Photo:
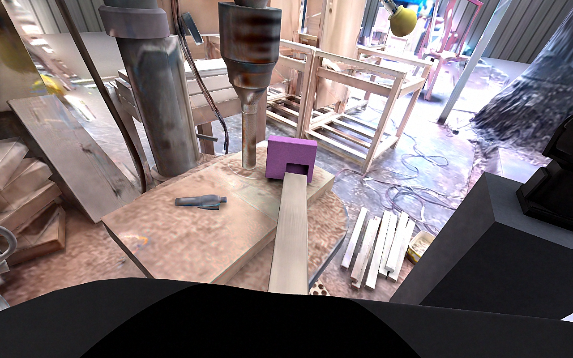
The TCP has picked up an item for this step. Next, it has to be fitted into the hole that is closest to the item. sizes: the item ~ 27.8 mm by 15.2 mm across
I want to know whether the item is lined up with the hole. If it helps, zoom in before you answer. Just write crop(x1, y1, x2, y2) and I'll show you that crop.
crop(240, 140, 340, 240)
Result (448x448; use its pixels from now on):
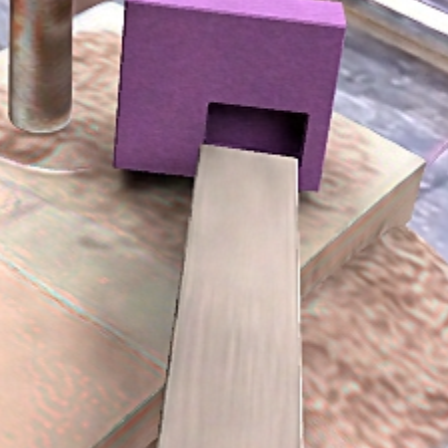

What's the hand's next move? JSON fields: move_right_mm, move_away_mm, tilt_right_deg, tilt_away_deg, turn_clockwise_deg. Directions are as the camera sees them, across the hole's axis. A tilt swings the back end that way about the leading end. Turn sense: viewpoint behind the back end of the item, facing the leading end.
{"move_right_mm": 2.4, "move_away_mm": -2.8, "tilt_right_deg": 0, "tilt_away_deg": -6, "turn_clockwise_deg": -2}

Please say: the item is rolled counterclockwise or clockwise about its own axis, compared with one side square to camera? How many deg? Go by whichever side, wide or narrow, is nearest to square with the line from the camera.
Clockwise, 6°
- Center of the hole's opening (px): (254, 135)
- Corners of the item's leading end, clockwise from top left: (199, 142), (297, 157), (288, 202), (192, 188)
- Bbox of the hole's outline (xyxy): [201, 101, 309, 168]
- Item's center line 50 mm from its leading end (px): (237, 278)
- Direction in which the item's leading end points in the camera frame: [0.06, -0.51, 0.86]
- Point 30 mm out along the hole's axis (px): (253, 177)
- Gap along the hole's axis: 21 mm
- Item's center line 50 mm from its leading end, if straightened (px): (239, 260)
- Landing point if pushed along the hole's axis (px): (246, 143)
